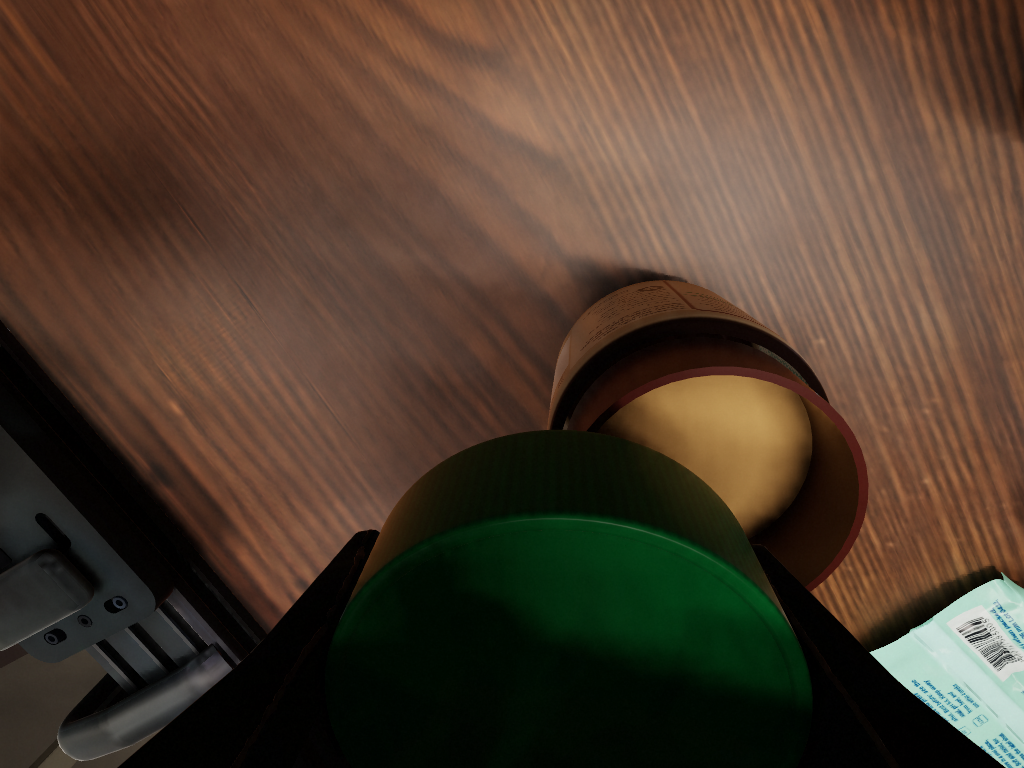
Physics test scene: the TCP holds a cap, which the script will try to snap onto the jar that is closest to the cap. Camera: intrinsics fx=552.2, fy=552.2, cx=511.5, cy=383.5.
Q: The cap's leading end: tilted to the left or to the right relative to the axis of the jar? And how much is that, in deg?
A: 2° left
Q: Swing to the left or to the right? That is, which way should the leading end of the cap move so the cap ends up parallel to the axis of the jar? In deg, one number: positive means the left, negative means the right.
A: -2
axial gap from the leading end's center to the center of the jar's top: 19.9 mm
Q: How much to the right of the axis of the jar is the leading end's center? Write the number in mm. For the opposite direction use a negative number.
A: -30.6
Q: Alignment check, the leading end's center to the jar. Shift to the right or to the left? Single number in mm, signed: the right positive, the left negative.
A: 30.6
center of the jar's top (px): x=709, y=506
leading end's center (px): x=559, y=603
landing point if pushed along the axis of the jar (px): x=561, y=536
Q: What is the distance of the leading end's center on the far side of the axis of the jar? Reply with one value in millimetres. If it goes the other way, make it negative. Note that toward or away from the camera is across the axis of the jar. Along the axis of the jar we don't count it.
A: 2.4
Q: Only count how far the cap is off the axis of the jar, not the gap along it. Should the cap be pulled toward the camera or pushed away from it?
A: pulled
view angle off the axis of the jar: 34°
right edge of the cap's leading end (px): x=757, y=577
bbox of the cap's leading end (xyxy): [371, 430, 757, 741]
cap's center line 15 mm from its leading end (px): x=559, y=674
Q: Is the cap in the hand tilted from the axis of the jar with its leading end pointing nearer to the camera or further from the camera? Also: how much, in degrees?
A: 1° nearer
